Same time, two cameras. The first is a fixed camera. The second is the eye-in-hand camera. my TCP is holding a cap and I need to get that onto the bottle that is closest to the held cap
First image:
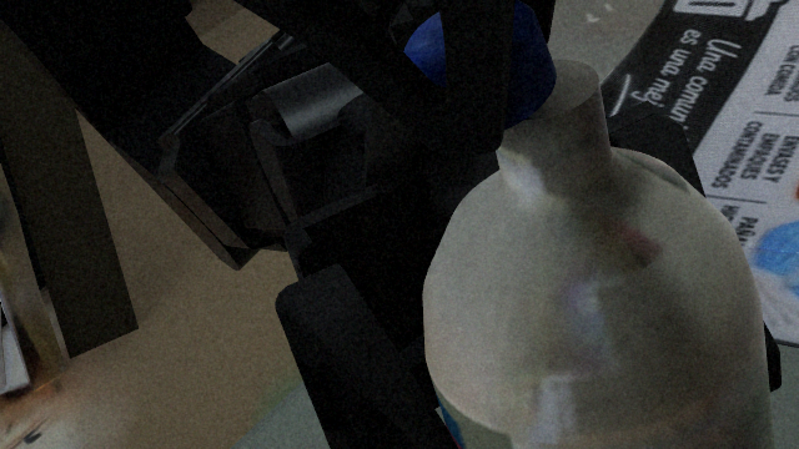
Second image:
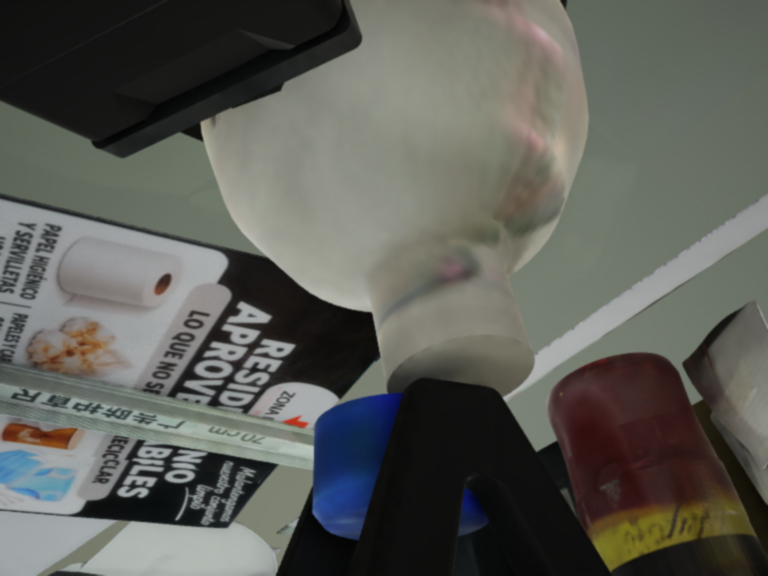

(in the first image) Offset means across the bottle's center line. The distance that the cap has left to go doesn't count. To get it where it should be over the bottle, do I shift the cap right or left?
right
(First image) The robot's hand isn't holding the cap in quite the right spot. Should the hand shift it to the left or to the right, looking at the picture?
It should shift it to the right.
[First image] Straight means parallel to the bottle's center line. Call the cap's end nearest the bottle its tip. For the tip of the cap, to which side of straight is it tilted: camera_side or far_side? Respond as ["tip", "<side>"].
["tip", "far_side"]
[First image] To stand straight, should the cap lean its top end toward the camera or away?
away
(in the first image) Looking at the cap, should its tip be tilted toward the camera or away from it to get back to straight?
toward
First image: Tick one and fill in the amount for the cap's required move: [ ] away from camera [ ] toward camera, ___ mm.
Away from camera, 5 mm
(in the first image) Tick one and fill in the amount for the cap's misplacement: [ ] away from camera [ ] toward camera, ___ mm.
Toward camera, 5 mm
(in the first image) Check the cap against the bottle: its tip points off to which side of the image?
Right
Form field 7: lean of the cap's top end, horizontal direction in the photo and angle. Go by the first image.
Left, 8°
